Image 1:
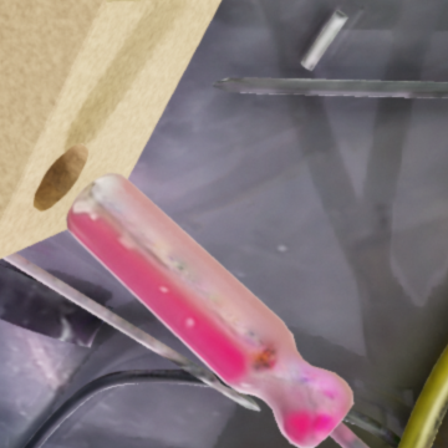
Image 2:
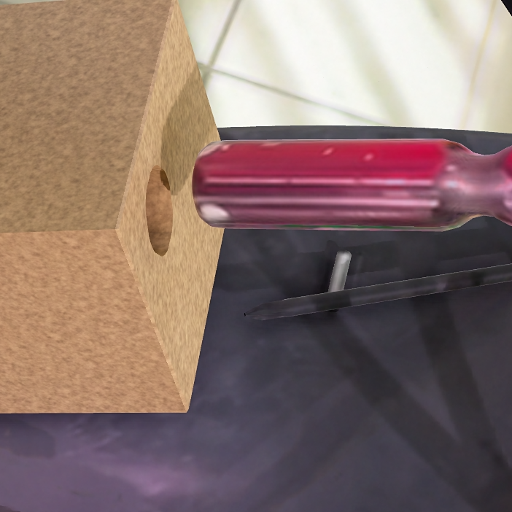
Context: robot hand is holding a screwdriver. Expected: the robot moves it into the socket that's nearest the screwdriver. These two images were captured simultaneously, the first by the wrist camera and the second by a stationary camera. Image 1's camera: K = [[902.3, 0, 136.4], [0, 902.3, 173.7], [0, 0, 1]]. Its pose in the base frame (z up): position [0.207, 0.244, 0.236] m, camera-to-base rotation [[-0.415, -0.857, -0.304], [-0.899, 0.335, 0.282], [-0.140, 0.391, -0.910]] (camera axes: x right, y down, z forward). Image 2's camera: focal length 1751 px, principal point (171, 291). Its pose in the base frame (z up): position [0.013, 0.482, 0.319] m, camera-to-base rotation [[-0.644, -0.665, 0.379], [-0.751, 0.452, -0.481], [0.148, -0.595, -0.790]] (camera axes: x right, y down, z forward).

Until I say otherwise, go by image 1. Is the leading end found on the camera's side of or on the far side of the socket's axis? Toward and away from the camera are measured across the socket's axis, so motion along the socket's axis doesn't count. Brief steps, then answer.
Image 1: leading end at (84, 193), socket at (61, 177)
Image 2: leading end at (197, 184), socket at (159, 210)
Let g be the gap along the axis, d the offset away from image 1's camera, and s the offset downward in image 1
s ≈ -0.3 mm
In image 1 it looks 5.9 mm out along the axis: 0.93 g + 0.36 d = 5.9
In image 2 it looks -4.8 mm across the axis (down is positive): 0.95 d + 0.32 s = -4.8
Solving: g = 8.3 mm, d = -5.0 mm
Final answer: camera's side

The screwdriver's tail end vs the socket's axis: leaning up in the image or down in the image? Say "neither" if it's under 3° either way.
down
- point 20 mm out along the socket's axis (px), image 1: (132, 231)
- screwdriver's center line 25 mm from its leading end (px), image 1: (171, 273)
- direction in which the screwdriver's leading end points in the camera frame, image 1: [-0.71, -0.64, 0.29]
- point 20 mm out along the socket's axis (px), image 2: (260, 207)
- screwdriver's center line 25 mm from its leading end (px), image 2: (323, 184)
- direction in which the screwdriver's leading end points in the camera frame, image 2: [-0.93, -0.03, 0.37]
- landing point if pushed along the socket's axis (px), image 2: (156, 185)
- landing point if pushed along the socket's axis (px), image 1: (55, 171)

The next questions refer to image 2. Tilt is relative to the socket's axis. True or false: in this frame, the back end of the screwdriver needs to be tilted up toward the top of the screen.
True

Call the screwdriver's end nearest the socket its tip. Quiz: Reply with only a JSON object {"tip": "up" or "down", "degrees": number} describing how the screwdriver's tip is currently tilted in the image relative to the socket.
{"tip": "up", "degrees": 3}

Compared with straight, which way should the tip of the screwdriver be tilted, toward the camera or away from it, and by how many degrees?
Toward the camera, 5°

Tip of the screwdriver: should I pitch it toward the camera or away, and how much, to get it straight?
Toward, 5°
